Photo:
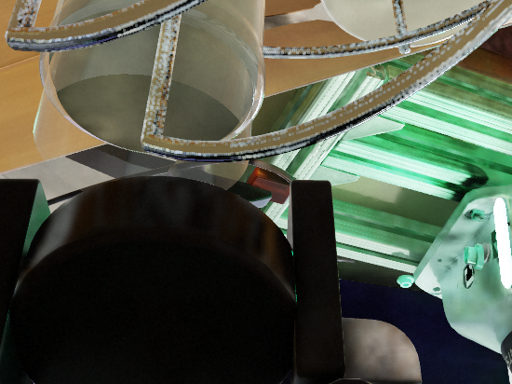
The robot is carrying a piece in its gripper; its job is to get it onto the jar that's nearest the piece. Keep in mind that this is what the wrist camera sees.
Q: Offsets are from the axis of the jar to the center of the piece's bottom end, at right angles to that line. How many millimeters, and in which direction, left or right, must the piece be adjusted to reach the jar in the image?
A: 7 mm, left

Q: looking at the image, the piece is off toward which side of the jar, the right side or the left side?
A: the right side

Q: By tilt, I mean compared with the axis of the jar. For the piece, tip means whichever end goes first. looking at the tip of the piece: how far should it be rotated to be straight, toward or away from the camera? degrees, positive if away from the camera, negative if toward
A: -17°

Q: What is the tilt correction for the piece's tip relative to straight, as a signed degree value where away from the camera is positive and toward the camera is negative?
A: -17°

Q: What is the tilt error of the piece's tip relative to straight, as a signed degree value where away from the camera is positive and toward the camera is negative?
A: +17°
